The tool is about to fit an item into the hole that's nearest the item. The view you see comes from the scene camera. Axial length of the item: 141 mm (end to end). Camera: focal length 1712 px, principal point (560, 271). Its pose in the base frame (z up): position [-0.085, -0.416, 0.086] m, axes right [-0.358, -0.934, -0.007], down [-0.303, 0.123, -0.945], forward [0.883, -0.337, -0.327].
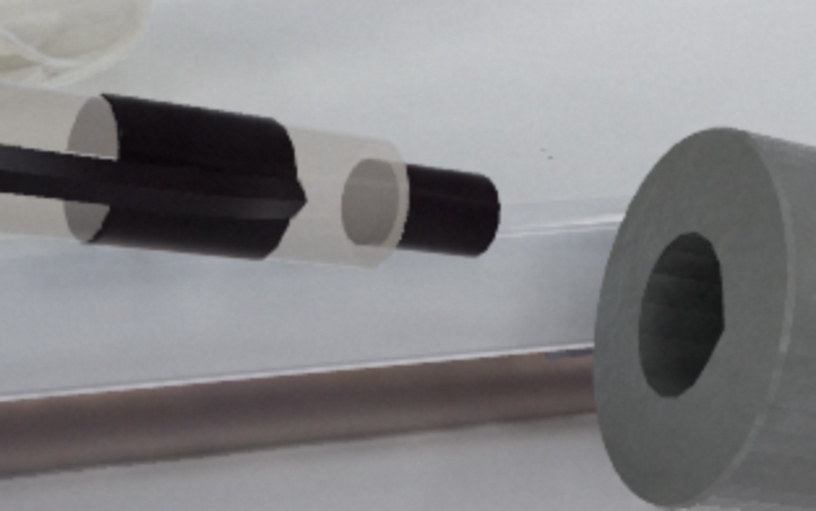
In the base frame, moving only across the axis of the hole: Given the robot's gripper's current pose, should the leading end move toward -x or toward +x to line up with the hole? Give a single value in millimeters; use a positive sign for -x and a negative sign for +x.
3.1

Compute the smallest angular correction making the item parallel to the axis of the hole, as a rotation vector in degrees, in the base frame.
[1, 3, -11]

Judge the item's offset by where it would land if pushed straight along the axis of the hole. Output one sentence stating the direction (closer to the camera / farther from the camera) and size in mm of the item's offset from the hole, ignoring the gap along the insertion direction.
The item is 2.0 mm farther from the camera.

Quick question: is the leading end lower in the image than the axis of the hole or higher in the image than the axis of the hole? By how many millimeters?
5.3 mm higher

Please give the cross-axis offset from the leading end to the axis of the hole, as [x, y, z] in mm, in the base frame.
[-3.1, 1.4, -4.5]

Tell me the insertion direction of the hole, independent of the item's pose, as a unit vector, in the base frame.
[0.00, -0.96, -0.29]

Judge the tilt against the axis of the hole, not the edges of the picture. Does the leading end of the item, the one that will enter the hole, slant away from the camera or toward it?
away

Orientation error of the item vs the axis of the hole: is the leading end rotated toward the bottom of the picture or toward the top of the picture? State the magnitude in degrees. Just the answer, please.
3° up

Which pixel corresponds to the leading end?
(478, 216)

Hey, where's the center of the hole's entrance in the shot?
(680, 315)

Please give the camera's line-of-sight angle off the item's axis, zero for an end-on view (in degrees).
57

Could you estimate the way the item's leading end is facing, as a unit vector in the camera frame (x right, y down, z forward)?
[0.81, 0.08, 0.59]

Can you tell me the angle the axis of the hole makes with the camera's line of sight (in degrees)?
61

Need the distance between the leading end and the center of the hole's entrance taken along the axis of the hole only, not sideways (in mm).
19.7

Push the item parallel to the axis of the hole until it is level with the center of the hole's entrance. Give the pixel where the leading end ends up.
(680, 254)

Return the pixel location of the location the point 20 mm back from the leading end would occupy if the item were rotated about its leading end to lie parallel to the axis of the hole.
(247, 172)
